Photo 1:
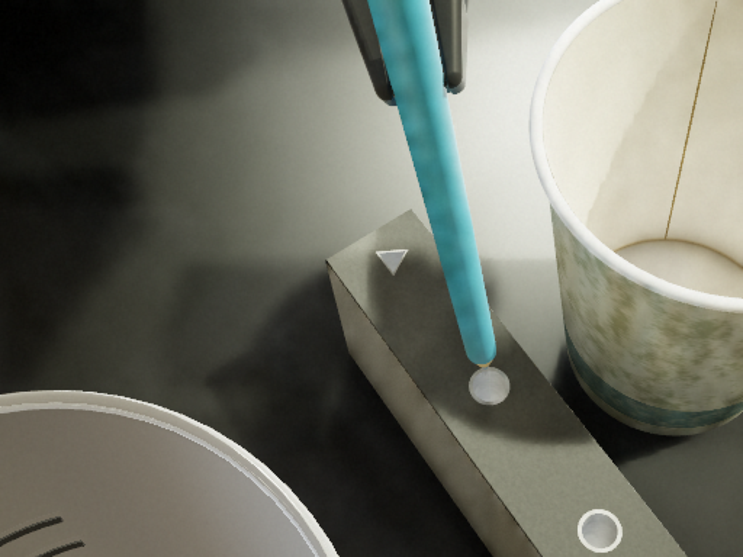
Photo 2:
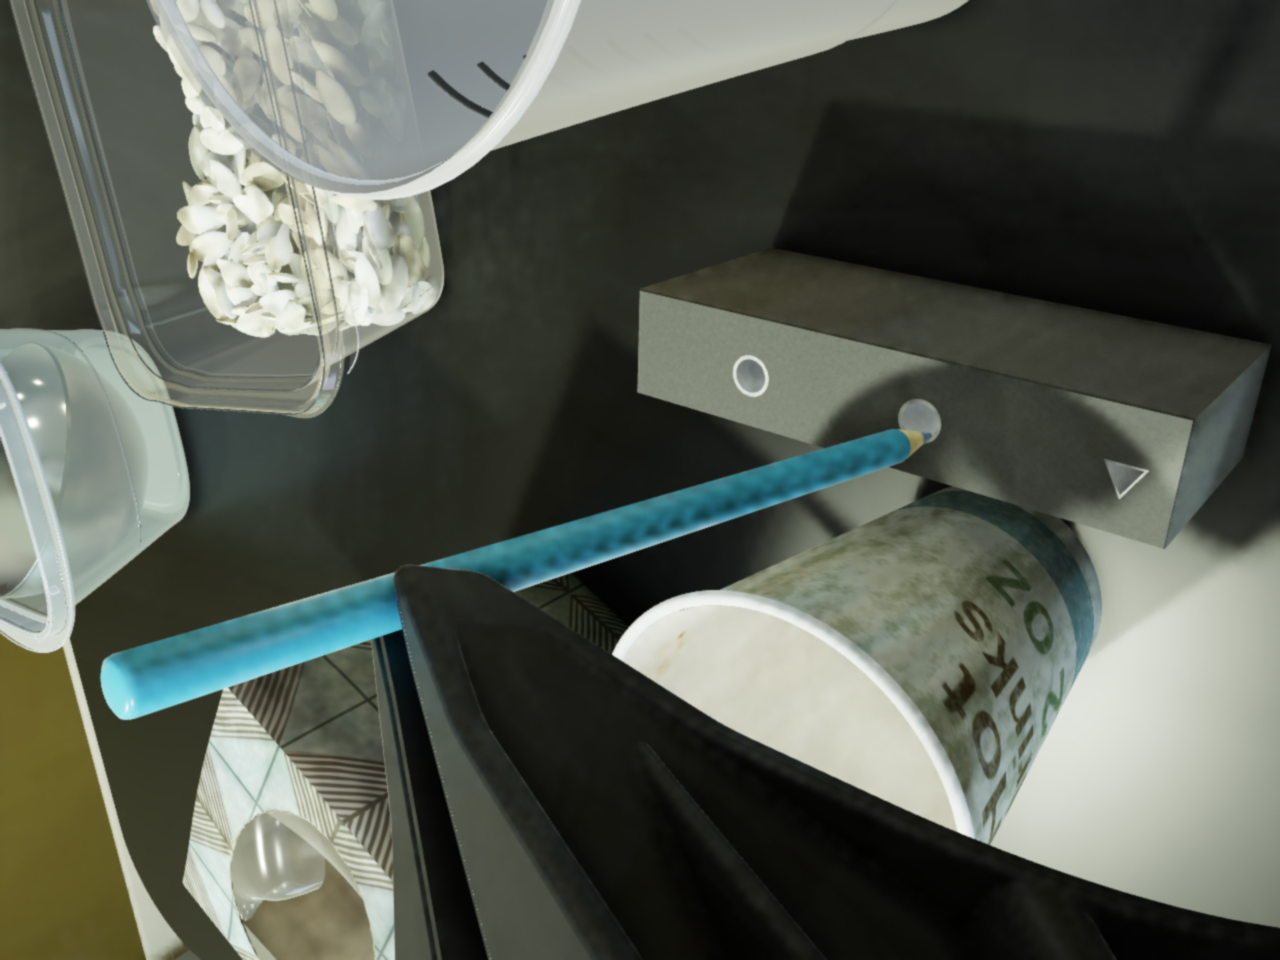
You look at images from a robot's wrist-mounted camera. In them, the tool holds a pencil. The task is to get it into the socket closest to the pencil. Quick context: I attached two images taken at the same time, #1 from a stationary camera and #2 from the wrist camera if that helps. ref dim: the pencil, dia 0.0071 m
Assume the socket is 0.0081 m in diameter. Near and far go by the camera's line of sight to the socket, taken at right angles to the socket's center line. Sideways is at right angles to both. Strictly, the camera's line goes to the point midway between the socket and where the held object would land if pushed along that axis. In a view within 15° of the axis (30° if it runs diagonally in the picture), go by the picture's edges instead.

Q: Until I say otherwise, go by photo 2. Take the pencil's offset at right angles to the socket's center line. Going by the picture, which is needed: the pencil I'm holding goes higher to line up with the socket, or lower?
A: higher

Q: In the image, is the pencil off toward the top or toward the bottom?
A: Bottom

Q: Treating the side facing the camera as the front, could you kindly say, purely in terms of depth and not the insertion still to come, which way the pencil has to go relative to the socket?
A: Toward the back

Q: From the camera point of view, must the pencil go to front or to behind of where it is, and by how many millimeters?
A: To behind, 1.7 mm

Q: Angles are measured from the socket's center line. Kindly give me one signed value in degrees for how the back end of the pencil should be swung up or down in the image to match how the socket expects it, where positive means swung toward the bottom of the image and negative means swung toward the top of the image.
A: +8°
